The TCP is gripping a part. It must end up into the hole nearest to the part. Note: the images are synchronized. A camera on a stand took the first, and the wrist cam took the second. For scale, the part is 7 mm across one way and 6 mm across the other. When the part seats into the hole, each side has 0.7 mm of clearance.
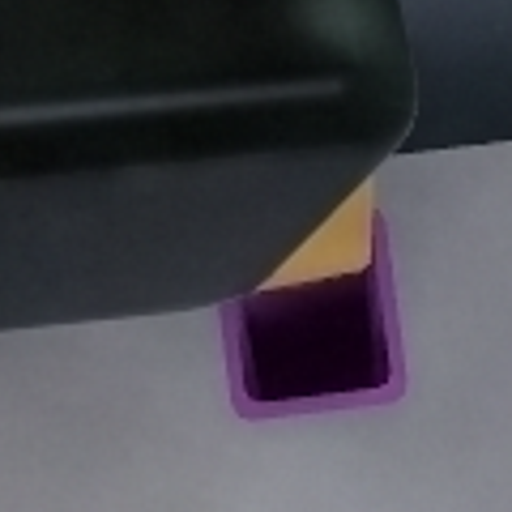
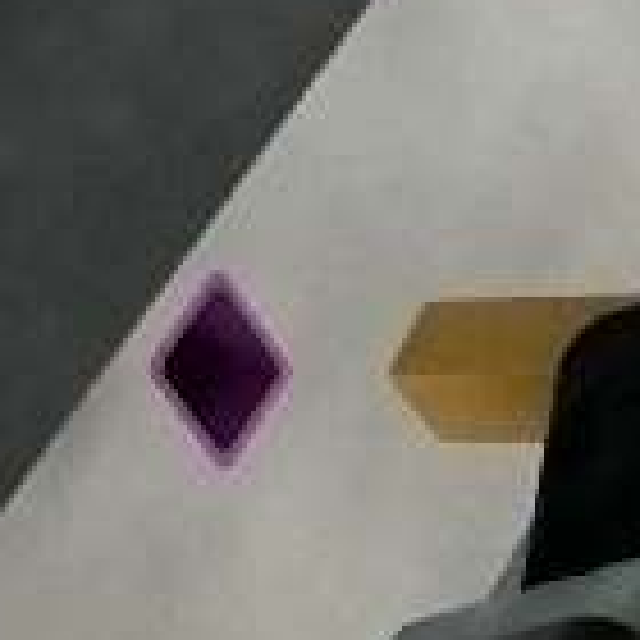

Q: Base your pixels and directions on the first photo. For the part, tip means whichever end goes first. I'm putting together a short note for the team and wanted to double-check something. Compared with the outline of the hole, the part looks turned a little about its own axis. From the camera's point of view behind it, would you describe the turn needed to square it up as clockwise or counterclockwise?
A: Clockwise
